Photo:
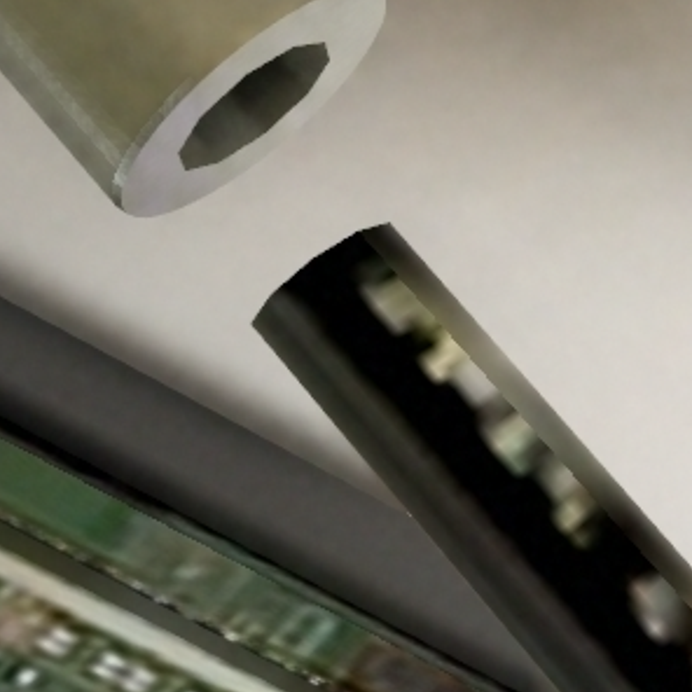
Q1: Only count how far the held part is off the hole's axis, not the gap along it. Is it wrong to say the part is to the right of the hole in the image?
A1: Yes

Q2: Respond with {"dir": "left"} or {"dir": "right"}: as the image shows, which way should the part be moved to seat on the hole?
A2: {"dir": "right"}

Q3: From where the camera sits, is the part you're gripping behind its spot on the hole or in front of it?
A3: In front

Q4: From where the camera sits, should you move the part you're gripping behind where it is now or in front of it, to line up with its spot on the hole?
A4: Behind
